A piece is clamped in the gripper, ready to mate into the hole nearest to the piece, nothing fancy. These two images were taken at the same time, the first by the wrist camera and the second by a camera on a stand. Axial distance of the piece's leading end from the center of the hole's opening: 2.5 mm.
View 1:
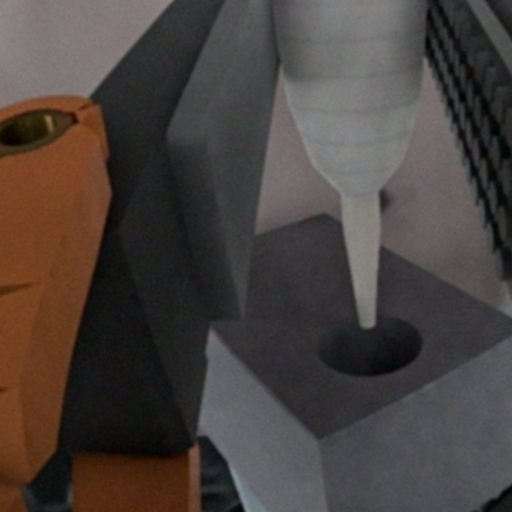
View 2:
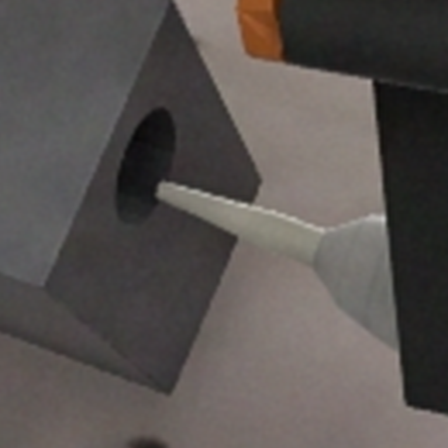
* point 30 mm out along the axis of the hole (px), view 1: [361, 199]
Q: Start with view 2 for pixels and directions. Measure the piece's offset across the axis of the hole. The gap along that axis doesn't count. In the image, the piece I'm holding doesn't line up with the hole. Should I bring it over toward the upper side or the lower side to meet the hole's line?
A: upper
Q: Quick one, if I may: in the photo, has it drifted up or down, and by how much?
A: Down, 2.2 mm
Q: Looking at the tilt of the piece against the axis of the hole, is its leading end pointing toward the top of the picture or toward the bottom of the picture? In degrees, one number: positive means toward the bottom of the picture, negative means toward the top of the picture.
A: 0
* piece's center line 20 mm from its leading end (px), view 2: [275, 232]
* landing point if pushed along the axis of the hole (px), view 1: [368, 334]
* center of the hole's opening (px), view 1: [369, 343]
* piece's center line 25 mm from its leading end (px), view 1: [360, 205]
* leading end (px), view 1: [367, 324]
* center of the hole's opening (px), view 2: [146, 169]
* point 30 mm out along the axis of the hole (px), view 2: [320, 234]
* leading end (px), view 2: [160, 189]
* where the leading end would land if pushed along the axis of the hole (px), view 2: [146, 184]
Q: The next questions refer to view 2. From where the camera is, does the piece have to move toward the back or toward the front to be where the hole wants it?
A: front
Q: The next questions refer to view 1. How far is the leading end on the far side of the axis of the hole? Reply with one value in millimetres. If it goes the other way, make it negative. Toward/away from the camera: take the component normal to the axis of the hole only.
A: +3.0
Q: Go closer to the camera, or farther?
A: Closer.
